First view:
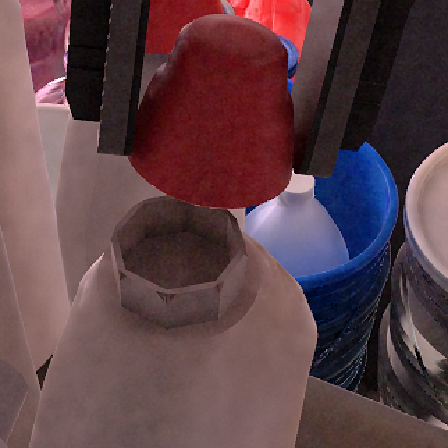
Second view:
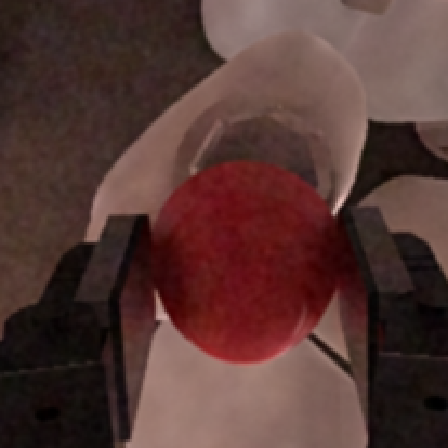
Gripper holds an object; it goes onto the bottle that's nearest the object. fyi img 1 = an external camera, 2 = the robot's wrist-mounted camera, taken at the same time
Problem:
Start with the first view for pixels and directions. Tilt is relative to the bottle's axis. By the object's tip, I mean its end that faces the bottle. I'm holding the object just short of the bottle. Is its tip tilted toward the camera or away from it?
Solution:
Toward the camera.
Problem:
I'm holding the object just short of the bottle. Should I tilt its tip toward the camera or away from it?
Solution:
Away from the camera.
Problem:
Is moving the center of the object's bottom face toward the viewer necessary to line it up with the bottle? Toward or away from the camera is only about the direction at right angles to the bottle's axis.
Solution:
Yes
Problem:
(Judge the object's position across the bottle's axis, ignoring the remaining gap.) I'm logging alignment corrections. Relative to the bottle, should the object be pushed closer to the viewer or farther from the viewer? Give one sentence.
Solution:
It should be pushed closer to the viewer.
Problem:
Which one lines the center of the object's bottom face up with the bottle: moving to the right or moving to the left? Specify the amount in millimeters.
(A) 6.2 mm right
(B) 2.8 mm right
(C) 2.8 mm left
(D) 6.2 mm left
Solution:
D
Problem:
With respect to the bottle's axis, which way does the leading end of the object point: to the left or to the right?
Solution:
Left
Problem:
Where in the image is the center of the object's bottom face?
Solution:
(208, 158)
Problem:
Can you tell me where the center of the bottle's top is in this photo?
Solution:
(178, 241)
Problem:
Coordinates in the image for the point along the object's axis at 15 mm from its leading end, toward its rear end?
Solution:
(222, 96)
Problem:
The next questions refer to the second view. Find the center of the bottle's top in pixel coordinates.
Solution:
(267, 176)
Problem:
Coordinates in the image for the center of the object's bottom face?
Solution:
(245, 255)
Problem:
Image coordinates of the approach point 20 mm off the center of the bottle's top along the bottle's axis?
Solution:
(288, 180)
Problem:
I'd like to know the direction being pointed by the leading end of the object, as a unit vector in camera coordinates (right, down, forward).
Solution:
[0.04, -0.12, 0.99]
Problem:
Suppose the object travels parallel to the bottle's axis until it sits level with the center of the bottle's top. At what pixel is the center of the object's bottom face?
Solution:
(237, 248)
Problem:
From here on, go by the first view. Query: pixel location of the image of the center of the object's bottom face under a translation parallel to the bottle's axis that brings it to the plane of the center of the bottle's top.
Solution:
(207, 193)
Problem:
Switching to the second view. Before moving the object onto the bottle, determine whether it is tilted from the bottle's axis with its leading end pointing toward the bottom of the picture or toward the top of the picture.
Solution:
Up
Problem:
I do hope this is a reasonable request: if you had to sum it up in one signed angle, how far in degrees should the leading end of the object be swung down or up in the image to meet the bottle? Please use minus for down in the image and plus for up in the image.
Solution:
-8°
